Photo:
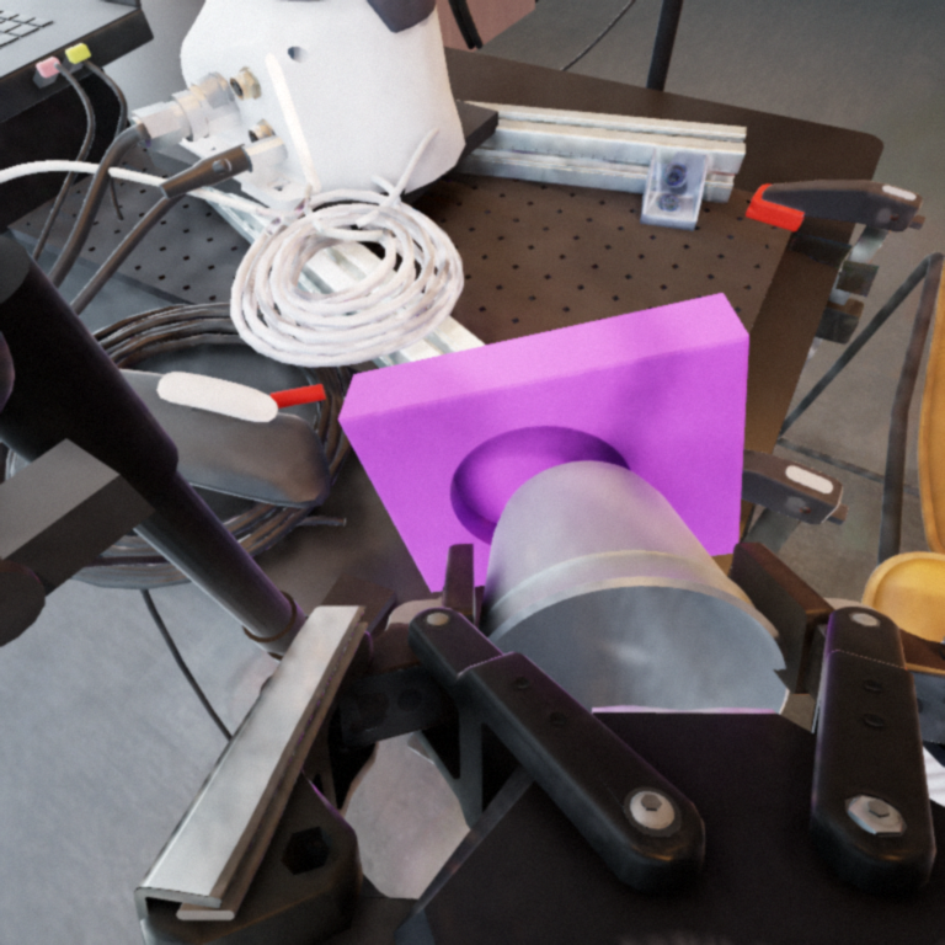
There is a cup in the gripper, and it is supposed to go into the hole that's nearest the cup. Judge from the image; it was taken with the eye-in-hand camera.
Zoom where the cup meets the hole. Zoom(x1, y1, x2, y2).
zoom(260, 270, 850, 860)
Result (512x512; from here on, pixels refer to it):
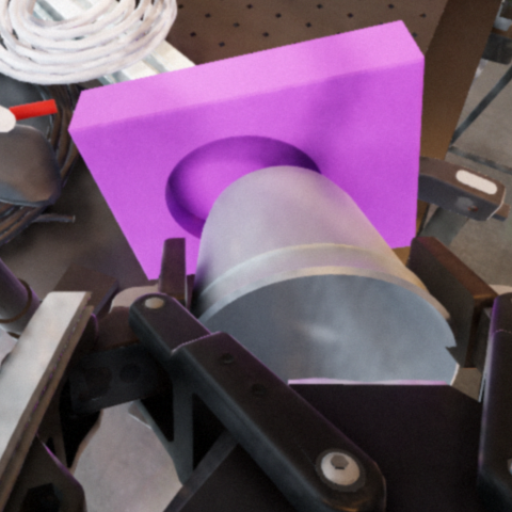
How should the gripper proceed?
Swing the cup's rear end 3.8 degrees left and 12.7 degrees farther from the camera, pivoting on its leading end. Shift the cup 12.5 mm left and 5.8 mm closer to the camera. Then slide it straight in.
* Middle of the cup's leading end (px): (277, 225)
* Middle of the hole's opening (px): (243, 197)
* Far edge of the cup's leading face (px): (282, 278)
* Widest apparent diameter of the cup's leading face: 142 px
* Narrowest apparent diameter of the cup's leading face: 114 px
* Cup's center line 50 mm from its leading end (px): (300, 317)
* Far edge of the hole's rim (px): (249, 247)
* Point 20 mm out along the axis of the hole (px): (246, 234)
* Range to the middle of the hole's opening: 20.9 cm
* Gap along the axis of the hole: 11.6 mm
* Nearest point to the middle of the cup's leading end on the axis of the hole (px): (245, 218)
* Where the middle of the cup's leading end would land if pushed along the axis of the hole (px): (274, 204)
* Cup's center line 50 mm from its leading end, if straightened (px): (291, 339)
